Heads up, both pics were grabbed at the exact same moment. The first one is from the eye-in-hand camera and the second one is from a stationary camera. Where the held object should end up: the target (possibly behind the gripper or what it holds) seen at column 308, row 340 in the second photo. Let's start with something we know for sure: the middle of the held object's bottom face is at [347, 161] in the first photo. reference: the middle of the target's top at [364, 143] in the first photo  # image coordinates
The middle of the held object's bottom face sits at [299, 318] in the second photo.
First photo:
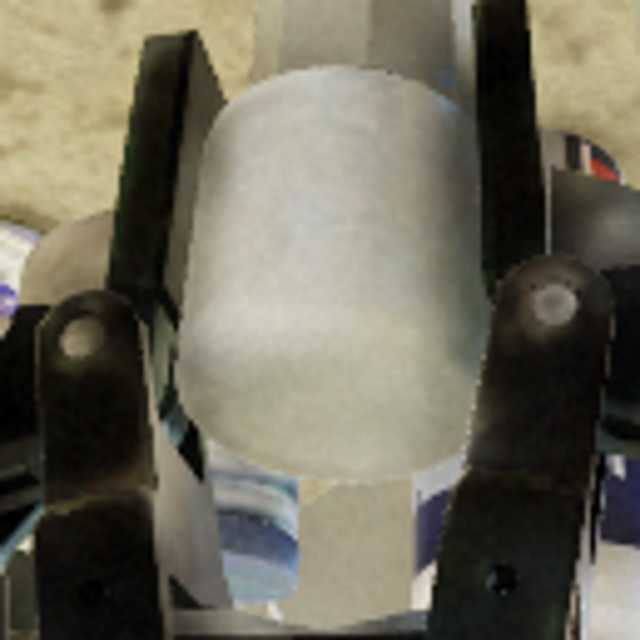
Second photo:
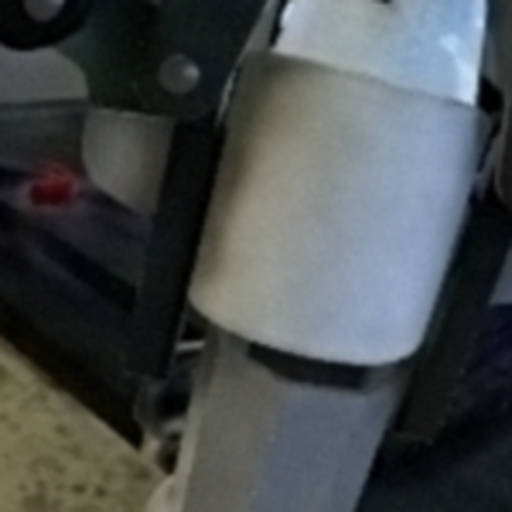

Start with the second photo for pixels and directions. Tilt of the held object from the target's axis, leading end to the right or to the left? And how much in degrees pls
Right, 1 deg
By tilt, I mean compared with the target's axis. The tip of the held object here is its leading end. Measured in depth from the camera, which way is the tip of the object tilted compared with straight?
Toward the camera
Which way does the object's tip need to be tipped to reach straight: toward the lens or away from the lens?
Away from the lens, by 7°.
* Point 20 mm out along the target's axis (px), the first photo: [362, 281]
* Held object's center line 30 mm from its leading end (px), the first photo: [332, 361]
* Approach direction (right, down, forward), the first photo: [-0.01, -0.74, 0.67]
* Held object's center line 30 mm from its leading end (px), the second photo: [354, 120]
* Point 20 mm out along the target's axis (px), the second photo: [346, 216]
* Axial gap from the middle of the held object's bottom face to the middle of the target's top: 2.8 mm
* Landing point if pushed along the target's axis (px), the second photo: [294, 335]
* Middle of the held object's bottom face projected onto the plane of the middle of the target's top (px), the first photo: [347, 142]
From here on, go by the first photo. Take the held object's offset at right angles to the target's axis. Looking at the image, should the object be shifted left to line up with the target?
No
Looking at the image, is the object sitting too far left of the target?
Yes
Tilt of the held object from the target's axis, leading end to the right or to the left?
Right
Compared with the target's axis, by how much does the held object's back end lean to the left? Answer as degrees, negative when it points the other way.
2
